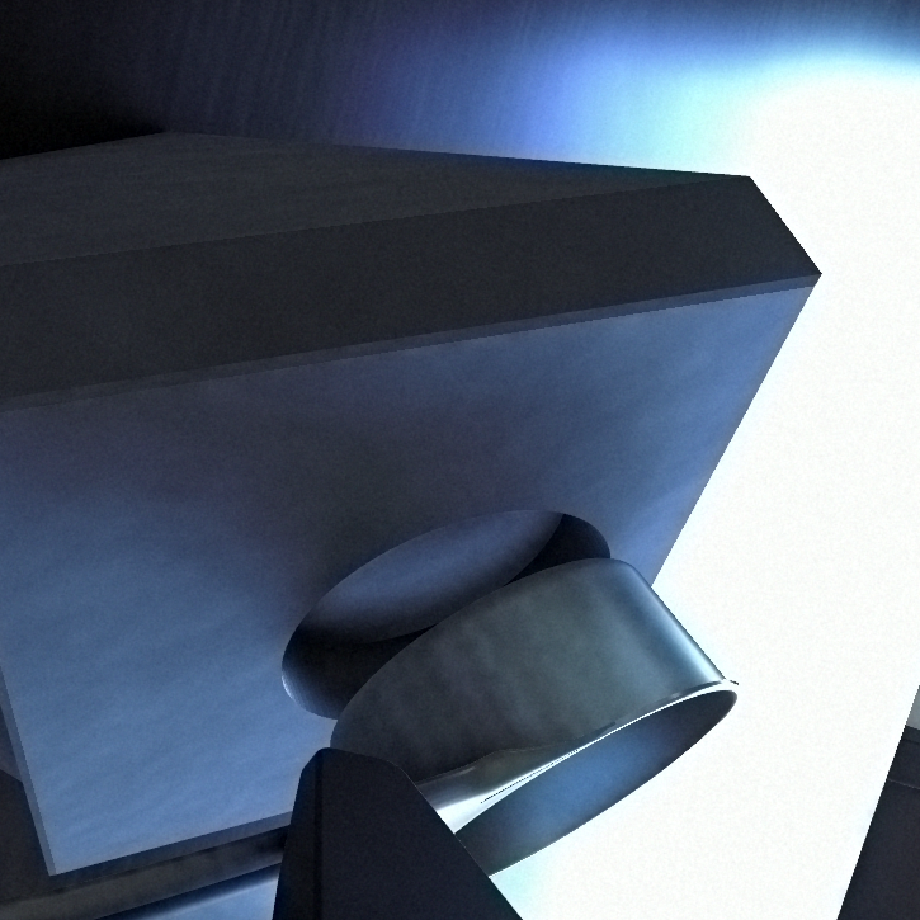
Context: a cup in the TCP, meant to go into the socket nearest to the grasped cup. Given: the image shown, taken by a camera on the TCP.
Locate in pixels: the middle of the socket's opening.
[449, 626]
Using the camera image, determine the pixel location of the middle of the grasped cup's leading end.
[481, 662]
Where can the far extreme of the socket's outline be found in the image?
[480, 692]
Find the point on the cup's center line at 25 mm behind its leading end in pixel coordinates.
[566, 799]
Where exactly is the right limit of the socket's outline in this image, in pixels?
[610, 553]
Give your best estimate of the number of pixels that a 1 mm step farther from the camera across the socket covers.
2.9
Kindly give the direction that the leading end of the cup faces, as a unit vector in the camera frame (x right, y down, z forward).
[-0.48, -0.82, 0.31]
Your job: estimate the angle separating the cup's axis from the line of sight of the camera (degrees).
73°
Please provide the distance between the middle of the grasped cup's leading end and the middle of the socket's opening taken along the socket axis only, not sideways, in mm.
12 mm
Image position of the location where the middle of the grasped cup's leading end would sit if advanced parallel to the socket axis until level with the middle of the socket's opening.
[452, 599]
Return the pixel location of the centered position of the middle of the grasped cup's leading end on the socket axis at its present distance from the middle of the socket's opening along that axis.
[476, 687]
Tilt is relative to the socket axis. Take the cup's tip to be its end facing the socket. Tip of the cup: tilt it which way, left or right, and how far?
7° to the right
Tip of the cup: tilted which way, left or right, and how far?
7° to the left
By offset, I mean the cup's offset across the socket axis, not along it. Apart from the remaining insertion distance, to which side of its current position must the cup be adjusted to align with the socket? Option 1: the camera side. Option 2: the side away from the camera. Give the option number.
2
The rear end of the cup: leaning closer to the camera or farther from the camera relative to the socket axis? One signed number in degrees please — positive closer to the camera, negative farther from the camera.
-8
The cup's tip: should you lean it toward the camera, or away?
away
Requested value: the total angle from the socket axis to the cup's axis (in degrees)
11°
